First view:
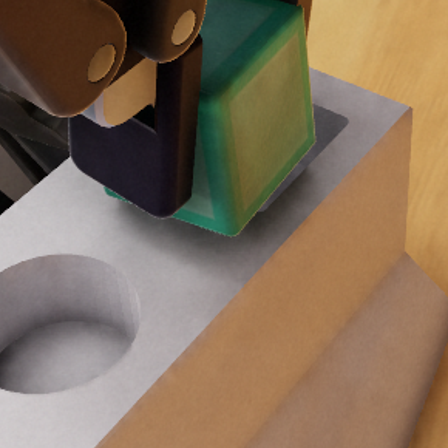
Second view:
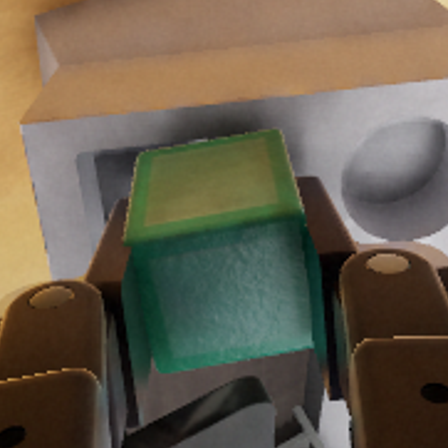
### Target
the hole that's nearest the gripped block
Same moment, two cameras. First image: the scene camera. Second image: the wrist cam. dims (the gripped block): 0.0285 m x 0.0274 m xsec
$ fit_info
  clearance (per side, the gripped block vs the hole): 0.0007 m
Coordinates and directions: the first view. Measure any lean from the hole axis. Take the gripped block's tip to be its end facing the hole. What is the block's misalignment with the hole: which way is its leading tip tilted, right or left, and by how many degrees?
Right, 3 degrees
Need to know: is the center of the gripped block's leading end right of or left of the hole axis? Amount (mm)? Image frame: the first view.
6.0 mm left
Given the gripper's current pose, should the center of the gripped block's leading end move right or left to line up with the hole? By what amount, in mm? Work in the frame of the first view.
6.0 mm right
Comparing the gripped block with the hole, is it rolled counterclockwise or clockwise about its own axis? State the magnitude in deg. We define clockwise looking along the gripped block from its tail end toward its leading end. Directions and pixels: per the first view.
4 deg counterclockwise
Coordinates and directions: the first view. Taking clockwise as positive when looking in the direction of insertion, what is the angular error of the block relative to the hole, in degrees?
-4°
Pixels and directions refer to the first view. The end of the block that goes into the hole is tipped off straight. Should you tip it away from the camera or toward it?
away
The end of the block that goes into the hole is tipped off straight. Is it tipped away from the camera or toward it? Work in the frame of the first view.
toward
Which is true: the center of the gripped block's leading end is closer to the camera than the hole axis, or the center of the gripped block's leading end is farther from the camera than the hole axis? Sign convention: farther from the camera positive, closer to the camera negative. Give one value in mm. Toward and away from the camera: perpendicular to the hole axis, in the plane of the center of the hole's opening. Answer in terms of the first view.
-11.8
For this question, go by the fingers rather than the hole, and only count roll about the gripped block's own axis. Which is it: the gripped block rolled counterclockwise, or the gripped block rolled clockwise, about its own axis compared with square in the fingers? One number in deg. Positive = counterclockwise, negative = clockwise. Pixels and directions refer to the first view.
5
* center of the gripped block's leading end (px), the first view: (212, 168)
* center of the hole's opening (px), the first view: (243, 136)
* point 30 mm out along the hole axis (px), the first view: (235, 2)
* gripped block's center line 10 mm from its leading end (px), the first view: (204, 123)
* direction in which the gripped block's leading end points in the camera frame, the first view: [0.09, 0.79, 0.60]
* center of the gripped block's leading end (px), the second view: (220, 197)
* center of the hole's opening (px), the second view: (158, 209)
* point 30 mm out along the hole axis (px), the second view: (148, 300)
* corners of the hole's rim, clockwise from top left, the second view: (74, 153), (224, 136), (237, 261), (96, 278)
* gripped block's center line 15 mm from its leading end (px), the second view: (223, 243)
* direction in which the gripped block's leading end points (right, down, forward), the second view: [-0.07, -0.37, 0.93]
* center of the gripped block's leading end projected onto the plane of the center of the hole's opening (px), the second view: (219, 190)
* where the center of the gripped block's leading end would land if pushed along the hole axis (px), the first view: (213, 182)
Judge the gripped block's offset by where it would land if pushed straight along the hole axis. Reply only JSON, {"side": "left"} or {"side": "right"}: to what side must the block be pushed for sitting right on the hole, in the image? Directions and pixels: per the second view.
{"side": "left"}
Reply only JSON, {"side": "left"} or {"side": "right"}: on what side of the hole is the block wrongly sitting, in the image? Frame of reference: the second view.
{"side": "right"}
